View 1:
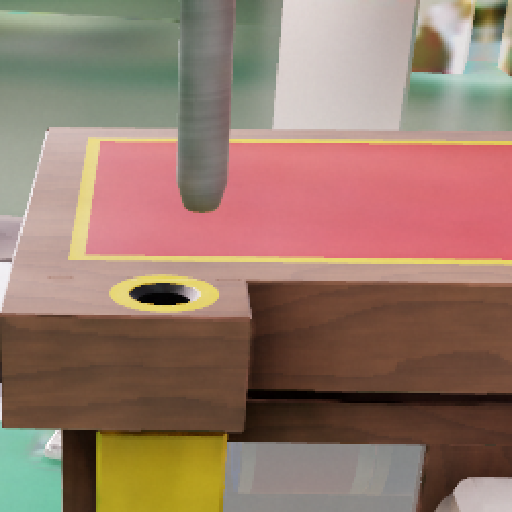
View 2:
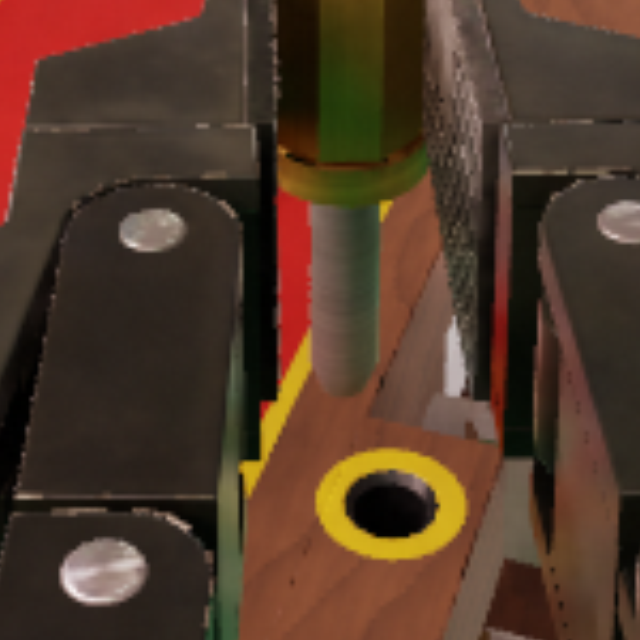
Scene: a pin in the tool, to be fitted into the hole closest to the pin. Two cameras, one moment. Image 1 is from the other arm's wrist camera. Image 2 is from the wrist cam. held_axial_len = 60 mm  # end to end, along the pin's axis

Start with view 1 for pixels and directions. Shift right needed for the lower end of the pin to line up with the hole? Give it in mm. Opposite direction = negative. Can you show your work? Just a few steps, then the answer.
Lower end at [201, 208], hole at [163, 293]
Gap along the axis ≈ 8.1 mm
Pushed straight in, it lands at [198, 278]
Its miss has a component of 33.7 px right
Scale that way ≈ 8.38 px/mm
Offset = 33.7 / 8.38 = 4.0 mm
Answer: -4.0

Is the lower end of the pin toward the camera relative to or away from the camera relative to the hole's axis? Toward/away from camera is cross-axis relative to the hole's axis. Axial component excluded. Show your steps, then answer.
View 1: lower end at [201, 208], hole at [163, 293]
View 2: lower end at [343, 383], hole at [390, 502]
Let g be the gap along the axis, d the offset away from view 1's camera, and s the offset to the right in view 1
s ≈ 4.0 mm
In view 1 it looks 9.5 mm out along the axis: 0.95 g + 0.32 d = 9.5
In view 2 it looks -4.2 mm across the axis (right is positive): -0.96 d + 0.29 s = -4.2
Solving: g = 8.1 mm, d = 5.6 mm
Answer: away
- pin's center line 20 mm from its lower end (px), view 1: [207, 18]
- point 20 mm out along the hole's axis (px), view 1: [170, 110]
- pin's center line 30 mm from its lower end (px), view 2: [346, 97]
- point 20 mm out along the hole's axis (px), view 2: [392, 316]
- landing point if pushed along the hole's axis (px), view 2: [343, 456]

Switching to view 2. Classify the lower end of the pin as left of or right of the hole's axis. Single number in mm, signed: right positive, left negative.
-4.1
